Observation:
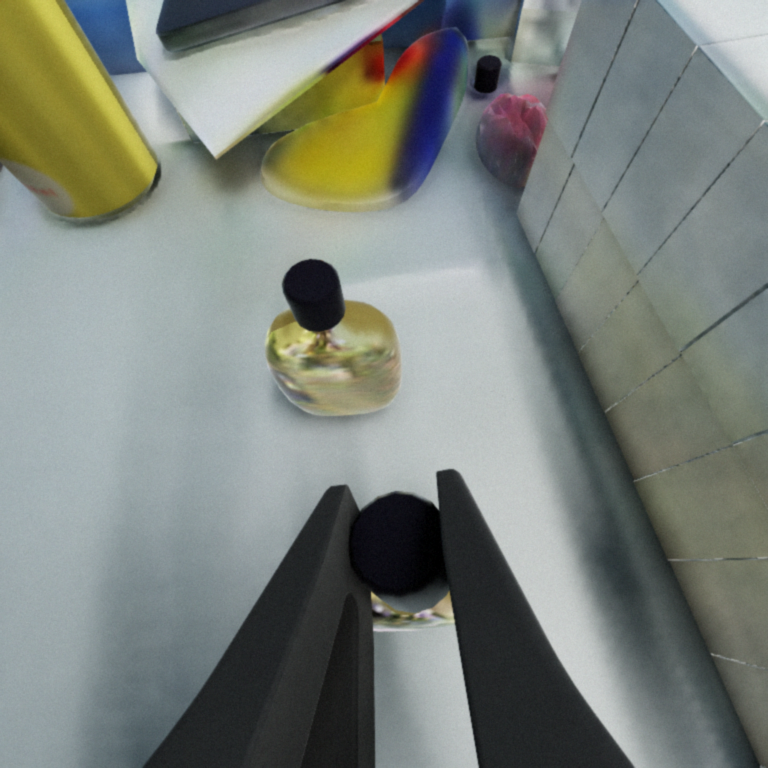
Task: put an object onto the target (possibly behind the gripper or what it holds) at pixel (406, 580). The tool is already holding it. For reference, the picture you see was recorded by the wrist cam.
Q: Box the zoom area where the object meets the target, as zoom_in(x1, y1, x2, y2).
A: zoom_in(330, 480, 490, 640)
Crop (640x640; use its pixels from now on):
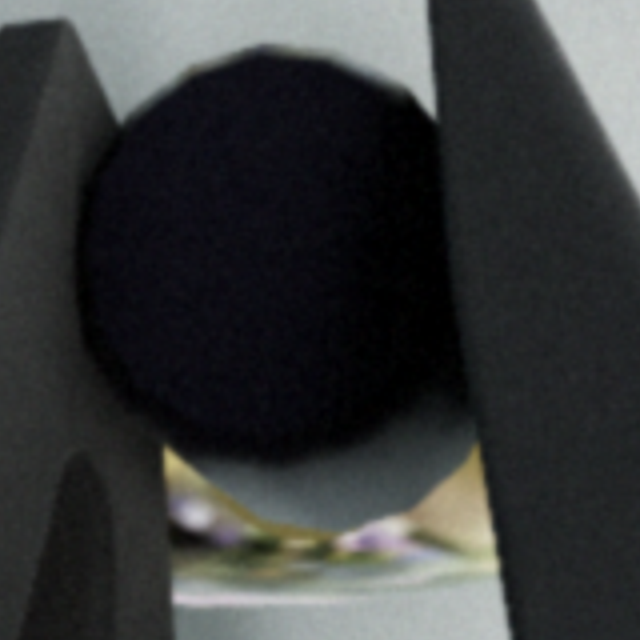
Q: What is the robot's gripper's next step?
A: Swing the object's tail end 10° right and 13° down in the image, pivoting on its leading end. Move the object 0.10 cm left and 0.30 cm down in the image. Then slide it straight on.
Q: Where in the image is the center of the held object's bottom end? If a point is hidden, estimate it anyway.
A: (327, 331)
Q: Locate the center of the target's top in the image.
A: (305, 402)
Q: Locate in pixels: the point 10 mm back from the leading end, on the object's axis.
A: (284, 264)
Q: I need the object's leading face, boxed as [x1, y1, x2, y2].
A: [153, 153, 507, 534]
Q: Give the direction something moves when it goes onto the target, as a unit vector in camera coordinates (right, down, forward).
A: [0.05, 0.41, 0.91]
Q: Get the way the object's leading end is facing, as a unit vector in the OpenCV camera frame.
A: [0.21, 0.59, 0.78]
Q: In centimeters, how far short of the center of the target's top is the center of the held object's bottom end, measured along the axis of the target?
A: Unclear from nearly end-on: roughly 0.40 to 1.50 cm. A side view would settle it.
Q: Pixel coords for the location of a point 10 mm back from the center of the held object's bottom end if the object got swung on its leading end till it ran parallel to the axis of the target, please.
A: (330, 328)
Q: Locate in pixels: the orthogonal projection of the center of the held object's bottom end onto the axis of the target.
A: (305, 409)
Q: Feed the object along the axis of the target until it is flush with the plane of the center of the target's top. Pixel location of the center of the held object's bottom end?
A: (324, 334)
